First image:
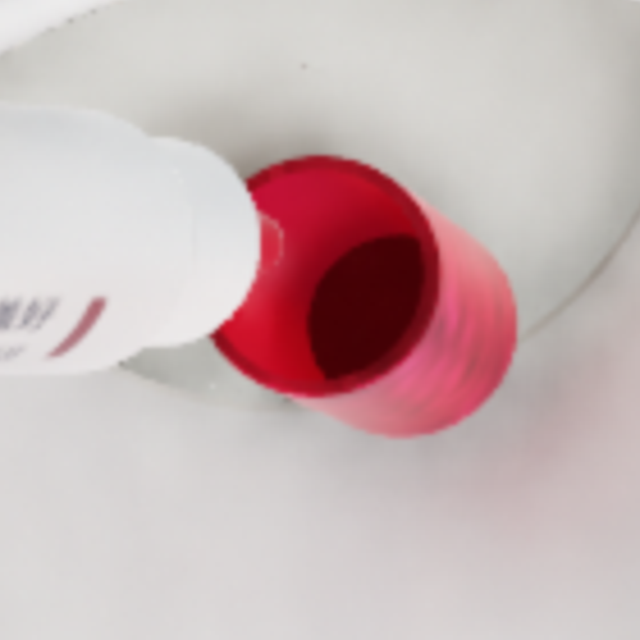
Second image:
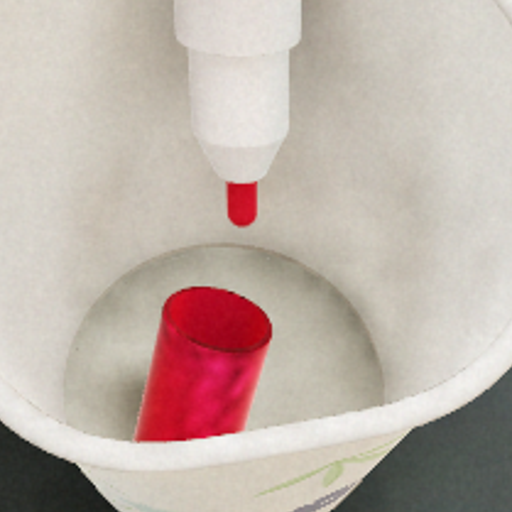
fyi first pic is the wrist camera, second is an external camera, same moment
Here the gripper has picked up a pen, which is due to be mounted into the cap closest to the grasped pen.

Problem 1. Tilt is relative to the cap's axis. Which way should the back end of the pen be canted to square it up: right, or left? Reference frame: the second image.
It should be canted right.
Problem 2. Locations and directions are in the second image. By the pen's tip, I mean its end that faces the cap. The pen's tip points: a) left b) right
b
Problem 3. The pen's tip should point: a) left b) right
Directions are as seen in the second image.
a
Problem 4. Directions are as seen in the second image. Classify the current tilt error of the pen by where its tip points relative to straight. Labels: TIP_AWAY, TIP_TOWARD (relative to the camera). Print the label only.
TIP_TOWARD
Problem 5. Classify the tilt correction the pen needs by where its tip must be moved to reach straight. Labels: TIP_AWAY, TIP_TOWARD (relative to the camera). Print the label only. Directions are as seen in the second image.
TIP_AWAY
